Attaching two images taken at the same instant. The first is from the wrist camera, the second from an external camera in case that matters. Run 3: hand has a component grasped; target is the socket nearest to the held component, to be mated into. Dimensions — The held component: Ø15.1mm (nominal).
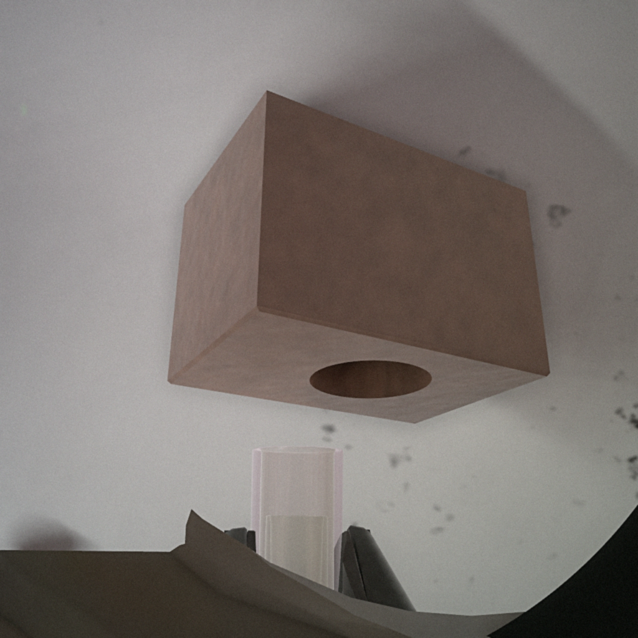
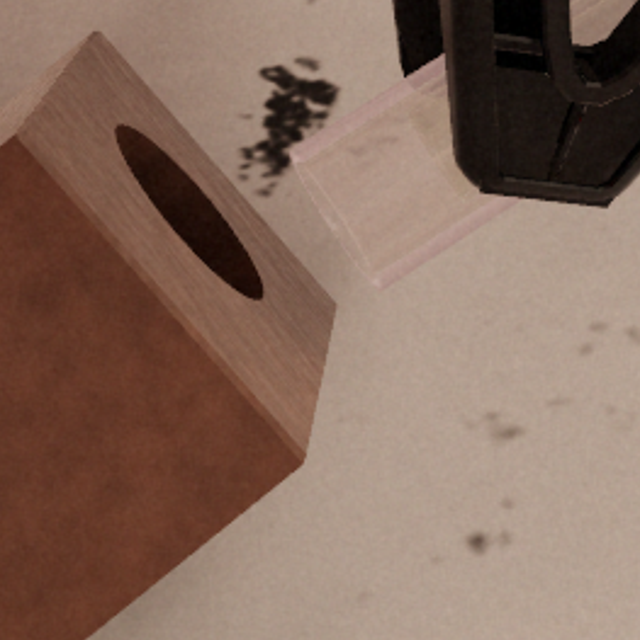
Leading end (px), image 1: x=297, y=449
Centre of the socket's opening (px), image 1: x=370, y=380
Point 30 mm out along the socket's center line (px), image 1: x=374, y=568
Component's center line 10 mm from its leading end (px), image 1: x=297, y=511
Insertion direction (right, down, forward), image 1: [0.01, -0.92, 0.39]
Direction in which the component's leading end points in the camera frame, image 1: [0.01, -0.97, 0.26]
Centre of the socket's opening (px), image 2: x=190, y=211
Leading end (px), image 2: x=334, y=221
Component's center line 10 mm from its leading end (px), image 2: x=429, y=160
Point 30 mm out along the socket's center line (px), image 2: x=440, y=7
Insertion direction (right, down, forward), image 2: [-0.77, 0.63, 0.08]
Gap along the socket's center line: 11.4 mm
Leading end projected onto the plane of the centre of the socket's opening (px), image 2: x=237, y=300
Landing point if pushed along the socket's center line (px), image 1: x=299, y=384
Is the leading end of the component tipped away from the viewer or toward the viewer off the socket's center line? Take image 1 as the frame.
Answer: Toward
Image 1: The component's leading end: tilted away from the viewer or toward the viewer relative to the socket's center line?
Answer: Toward
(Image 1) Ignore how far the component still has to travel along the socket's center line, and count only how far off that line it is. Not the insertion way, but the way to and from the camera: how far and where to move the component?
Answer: 1.8 mm closer to the camera
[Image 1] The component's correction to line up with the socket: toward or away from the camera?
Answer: Toward
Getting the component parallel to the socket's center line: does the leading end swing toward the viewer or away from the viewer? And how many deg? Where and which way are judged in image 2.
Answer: Away, 5°
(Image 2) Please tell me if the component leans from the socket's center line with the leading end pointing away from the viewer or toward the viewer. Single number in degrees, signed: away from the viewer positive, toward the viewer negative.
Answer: -5
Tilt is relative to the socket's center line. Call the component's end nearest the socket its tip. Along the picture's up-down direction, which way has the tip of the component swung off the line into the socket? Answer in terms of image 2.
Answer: Upward
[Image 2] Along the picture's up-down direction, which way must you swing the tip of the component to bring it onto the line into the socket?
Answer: Downward
